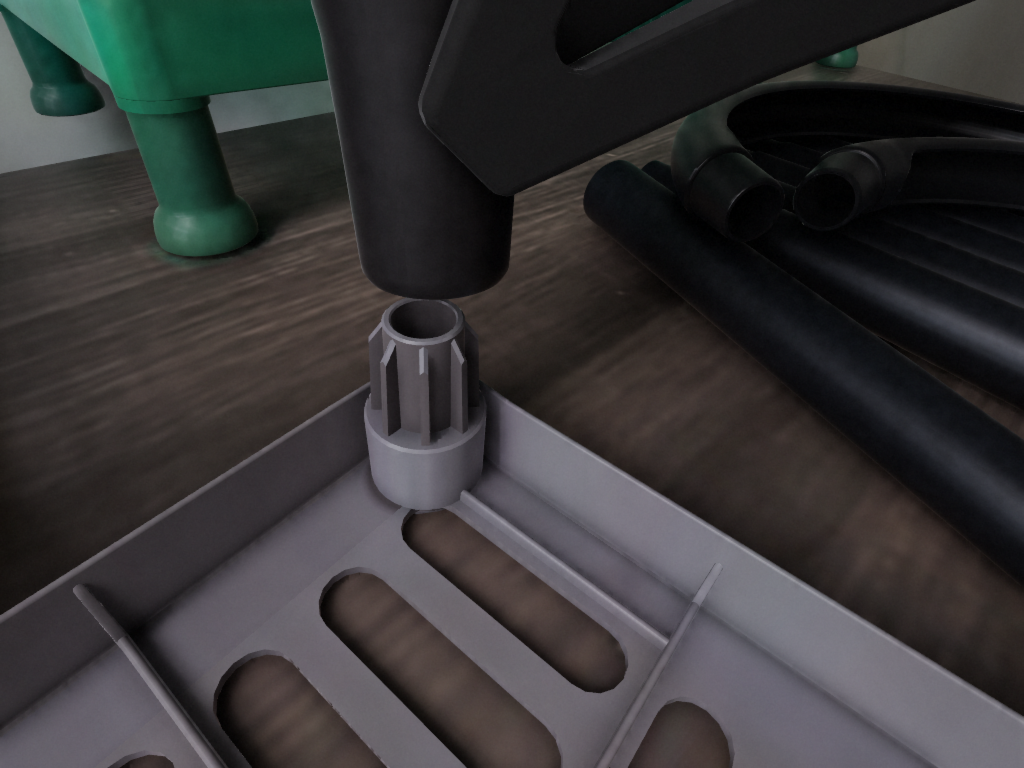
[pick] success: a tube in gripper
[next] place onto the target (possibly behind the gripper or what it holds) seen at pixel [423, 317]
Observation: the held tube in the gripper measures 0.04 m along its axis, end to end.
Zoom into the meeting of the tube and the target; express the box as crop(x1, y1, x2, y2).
crop(220, 0, 830, 610)
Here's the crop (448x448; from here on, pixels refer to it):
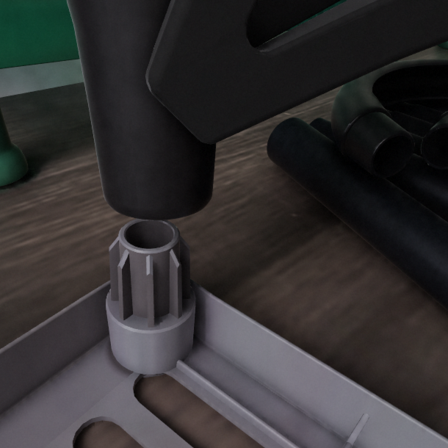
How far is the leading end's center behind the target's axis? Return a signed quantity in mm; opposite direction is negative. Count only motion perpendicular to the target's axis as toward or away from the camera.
-2.7
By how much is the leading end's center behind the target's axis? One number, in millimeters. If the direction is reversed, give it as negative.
-2.7
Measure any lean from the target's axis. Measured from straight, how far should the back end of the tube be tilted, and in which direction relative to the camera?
7.8°, toward the camera
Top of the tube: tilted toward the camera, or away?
Away
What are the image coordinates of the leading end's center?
(159, 198)
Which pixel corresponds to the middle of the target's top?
(149, 233)
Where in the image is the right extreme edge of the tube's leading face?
(211, 197)
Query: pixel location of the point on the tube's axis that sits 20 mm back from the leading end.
(154, 97)
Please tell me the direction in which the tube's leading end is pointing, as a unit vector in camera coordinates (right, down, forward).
[-0.03, 0.82, 0.57]
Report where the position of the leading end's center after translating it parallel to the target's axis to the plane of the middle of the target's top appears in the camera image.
(160, 239)
